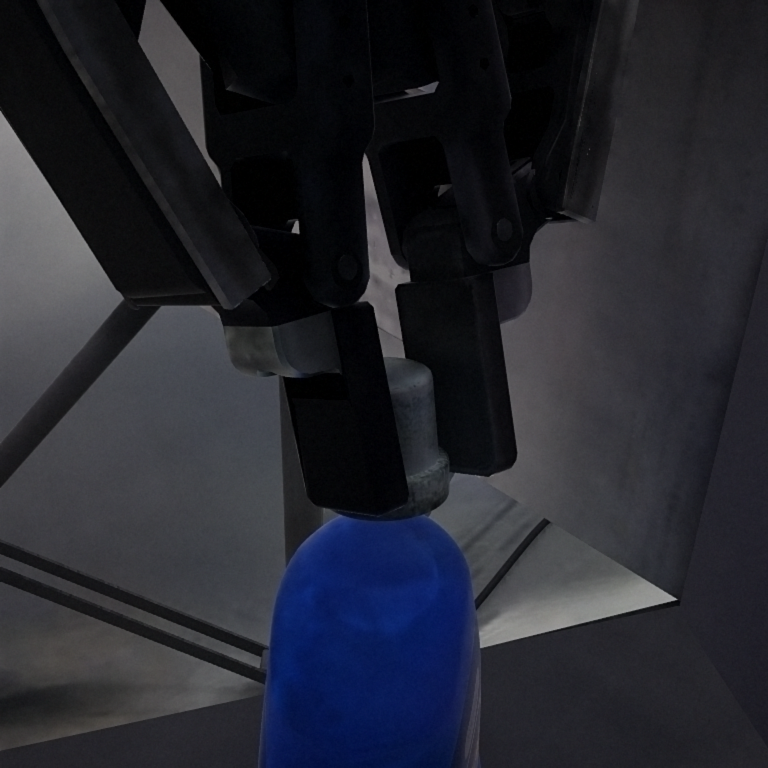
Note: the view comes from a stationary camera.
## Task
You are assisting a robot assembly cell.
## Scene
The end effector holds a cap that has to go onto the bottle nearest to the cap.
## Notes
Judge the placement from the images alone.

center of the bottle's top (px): (376, 545)
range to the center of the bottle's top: 25.5 cm
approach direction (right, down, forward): [-0.02, 0.78, 0.63]
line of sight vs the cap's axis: 64.4°
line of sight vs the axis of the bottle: 44.1°
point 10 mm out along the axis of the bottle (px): (378, 508)
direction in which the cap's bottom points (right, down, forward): [0.02, 0.93, 0.36]
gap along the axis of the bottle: 7.6 mm
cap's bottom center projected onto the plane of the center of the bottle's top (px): (383, 520)
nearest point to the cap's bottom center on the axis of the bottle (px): (377, 517)

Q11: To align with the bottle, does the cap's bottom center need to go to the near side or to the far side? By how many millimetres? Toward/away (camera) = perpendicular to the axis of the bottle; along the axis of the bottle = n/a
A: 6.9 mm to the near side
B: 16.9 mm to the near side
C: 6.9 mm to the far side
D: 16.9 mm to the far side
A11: A

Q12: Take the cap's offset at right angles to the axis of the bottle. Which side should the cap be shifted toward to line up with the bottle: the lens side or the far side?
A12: the lens side

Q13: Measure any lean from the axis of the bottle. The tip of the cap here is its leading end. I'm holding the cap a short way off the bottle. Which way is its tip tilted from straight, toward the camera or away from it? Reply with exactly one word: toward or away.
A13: toward

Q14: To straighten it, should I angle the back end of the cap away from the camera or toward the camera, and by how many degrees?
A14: Toward the camera, 18.0 degrees

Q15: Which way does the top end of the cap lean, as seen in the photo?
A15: Left
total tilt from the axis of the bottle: 18.3°
